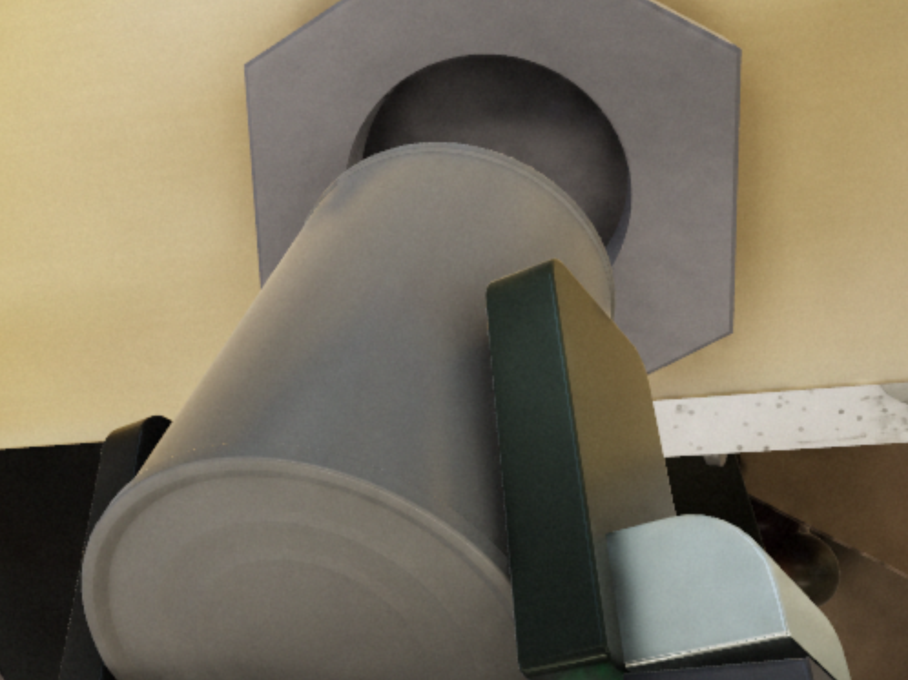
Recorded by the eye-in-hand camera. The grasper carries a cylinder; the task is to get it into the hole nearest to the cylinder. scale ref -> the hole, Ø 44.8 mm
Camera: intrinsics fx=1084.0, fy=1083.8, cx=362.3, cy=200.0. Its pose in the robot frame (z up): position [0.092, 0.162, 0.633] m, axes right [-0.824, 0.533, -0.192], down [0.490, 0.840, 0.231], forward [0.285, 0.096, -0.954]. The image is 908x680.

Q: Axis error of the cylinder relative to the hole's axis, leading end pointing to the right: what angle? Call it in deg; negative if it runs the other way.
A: 1
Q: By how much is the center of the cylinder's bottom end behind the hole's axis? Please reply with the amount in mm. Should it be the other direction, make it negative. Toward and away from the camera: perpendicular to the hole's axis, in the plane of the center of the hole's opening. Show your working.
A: Leading end at (451, 289), hole at (484, 197)
Gap along the axis ≈ 27.9 mm
Pushed straight in, it lands at (471, 234)
Its miss has a component of 39.0 px away from the viewer
Scale that way ≈ 6.13 px/mm
Offset = 39.0 / 6.13 = 6.4 mm
Final answer: 6.4
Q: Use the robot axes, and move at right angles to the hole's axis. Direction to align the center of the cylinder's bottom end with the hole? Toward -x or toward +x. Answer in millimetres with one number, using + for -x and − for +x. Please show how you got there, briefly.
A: Move to the right ≈ -0.1 mm, along [-0.63, 0.78, 0.00]
Move away from the viewer ≈ -6.4 mm, along [0.78, 0.63, 0.00]
x: -0.1 × -0.63 + -6.4 × 0.78 = -4.9 mm
Final answer: 4.9
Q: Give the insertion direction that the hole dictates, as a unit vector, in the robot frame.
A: [0.00, 0.00, -1.00]
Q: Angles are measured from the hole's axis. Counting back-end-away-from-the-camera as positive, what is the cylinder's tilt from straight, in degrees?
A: 14 degrees
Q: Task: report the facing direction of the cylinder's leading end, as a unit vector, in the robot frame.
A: [-0.19, -0.14, -0.97]
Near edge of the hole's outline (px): (534, 62)
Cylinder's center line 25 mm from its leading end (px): (407, 400)
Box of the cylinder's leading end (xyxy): [300, 141, 615, 418]
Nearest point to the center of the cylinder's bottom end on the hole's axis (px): (466, 245)
